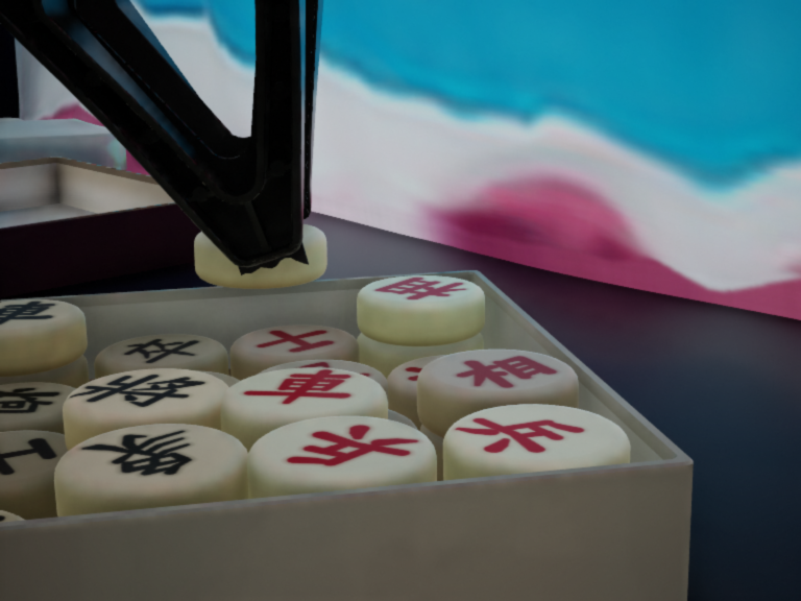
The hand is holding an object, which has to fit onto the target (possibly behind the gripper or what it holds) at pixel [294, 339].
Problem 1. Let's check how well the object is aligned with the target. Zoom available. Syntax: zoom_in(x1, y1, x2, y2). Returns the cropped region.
zoom_in(80, 160, 390, 470)
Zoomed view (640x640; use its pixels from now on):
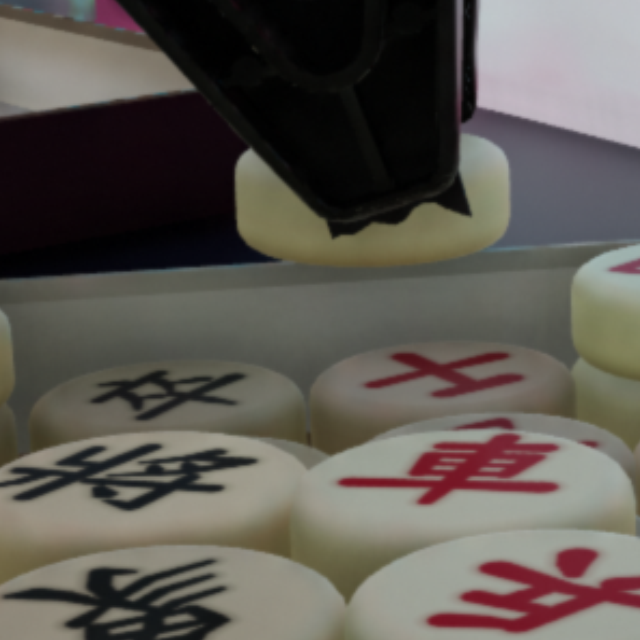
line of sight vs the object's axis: 76.9°
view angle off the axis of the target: 73.8°
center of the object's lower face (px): (374, 239)

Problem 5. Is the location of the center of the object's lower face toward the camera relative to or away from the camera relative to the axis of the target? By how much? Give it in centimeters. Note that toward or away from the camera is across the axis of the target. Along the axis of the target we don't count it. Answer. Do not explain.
away, 0.10 cm
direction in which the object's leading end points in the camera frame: [0.00, 0.97, 0.25]
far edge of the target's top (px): (439, 337)

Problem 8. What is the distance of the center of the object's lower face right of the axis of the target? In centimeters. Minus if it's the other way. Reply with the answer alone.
-0.61

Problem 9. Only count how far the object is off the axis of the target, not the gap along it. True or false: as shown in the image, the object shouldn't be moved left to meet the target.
True
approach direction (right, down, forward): [0.02, 0.97, 0.25]
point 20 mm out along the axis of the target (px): (434, 175)
